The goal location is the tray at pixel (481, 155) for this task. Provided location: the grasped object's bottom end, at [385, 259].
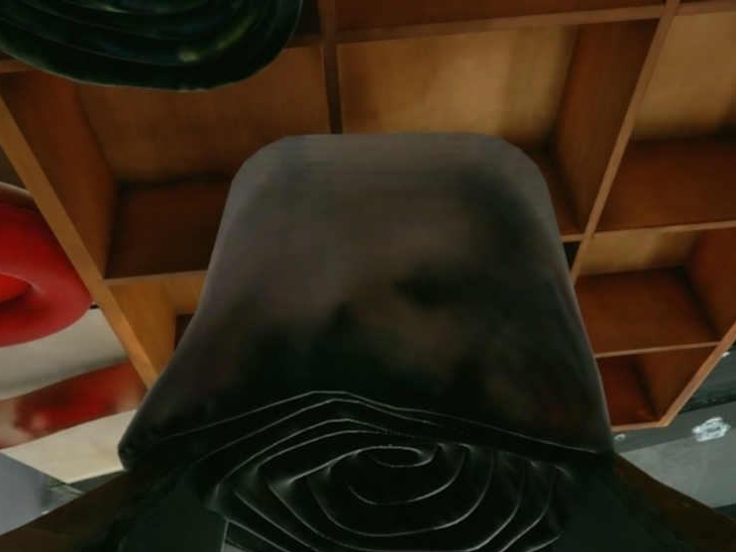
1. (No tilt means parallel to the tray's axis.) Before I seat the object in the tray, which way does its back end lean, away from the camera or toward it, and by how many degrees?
Toward the camera, by 7 degrees.

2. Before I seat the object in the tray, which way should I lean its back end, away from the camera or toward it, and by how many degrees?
Away from the camera, by 7 degrees.

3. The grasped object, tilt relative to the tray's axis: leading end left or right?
right

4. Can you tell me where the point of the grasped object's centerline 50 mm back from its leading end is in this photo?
[384, 424]

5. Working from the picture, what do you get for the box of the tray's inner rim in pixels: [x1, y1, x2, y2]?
[335, 14, 662, 257]

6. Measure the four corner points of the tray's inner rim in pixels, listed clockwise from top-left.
[335, 43], [662, 14], [584, 234], [351, 257]

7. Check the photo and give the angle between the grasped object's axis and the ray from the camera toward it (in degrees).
45°

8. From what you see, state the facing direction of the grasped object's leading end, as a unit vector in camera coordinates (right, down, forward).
[0.03, -0.74, 0.67]

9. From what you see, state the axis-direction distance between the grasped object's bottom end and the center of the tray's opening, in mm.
33.1 mm

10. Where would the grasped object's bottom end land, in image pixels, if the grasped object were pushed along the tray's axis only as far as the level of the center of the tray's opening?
[372, 174]
